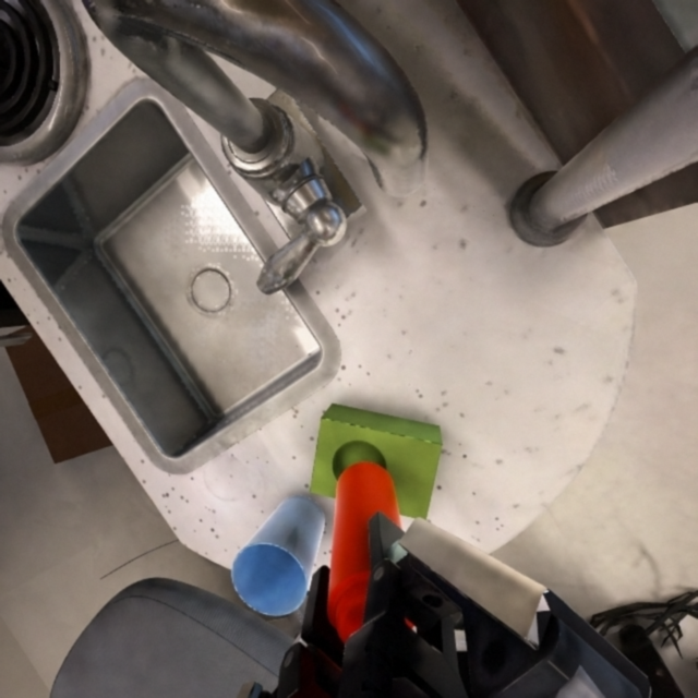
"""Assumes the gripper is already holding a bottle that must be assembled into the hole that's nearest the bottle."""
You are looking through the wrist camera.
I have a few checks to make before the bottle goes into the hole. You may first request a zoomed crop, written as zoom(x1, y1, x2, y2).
zoom(290, 380, 430, 520)
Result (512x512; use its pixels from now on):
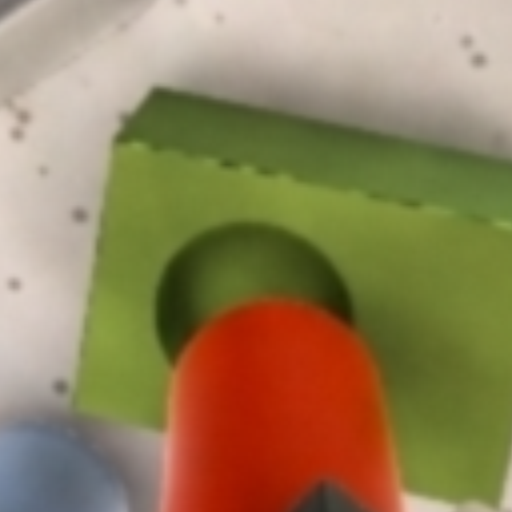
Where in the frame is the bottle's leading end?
[275, 394]
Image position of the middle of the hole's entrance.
[252, 318]
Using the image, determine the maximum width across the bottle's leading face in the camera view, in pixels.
208 px
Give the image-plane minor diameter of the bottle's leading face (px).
194 px
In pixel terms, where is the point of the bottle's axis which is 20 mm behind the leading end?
[280, 459]
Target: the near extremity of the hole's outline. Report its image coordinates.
[281, 227]
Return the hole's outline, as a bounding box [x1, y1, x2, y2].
[154, 221, 353, 414]
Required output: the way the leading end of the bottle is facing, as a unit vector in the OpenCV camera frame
[0.00, -0.13, 0.99]
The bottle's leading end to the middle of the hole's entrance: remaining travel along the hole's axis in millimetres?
16.6 mm
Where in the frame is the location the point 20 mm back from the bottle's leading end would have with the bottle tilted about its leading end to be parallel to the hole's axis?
[256, 460]
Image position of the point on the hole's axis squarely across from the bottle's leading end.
[237, 363]
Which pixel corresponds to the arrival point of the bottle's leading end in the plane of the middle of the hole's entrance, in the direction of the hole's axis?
[288, 348]
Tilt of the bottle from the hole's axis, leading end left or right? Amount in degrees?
left, 10°
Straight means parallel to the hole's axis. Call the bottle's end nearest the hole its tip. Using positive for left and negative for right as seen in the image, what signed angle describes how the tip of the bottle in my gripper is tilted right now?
10°
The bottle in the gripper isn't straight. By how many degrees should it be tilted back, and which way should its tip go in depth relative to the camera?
4°, tip toward the camera
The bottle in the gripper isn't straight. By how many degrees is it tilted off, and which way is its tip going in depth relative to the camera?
4°, tip away from the camera
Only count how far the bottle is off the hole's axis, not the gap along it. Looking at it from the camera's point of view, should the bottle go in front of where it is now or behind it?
front
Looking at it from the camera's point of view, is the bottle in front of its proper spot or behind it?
behind
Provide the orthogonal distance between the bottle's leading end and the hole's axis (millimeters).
8.0 mm
